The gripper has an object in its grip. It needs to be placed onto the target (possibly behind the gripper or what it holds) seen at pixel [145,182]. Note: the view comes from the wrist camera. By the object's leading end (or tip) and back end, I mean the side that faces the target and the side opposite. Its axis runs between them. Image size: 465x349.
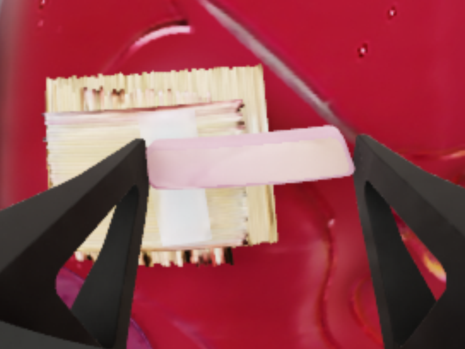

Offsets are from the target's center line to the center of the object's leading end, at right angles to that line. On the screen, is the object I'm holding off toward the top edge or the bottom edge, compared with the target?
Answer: top
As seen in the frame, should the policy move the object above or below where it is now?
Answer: Below
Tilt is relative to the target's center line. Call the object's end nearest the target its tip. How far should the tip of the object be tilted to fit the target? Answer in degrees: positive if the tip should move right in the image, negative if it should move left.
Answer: -9°
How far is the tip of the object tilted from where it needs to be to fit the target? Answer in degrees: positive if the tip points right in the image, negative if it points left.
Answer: +9°
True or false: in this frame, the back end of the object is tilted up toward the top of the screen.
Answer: False
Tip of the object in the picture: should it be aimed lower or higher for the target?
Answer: lower
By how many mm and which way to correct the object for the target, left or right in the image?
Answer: 34.3 mm left
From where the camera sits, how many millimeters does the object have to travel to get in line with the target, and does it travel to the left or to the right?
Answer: 34.3 mm, to the left
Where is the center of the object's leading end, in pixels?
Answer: (249, 155)
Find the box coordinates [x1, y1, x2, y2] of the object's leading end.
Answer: [151, 126, 349, 180]
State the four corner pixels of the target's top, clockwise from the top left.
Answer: (40, 107), (243, 97), (256, 245), (59, 251)
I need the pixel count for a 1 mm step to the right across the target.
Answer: 2.9
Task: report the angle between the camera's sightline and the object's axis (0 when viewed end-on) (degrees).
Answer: 19°
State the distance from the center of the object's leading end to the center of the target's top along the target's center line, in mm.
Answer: 7.9 mm
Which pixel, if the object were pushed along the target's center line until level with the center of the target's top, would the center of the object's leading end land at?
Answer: (246, 151)
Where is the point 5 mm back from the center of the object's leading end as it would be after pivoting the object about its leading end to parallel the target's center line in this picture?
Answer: (251, 157)
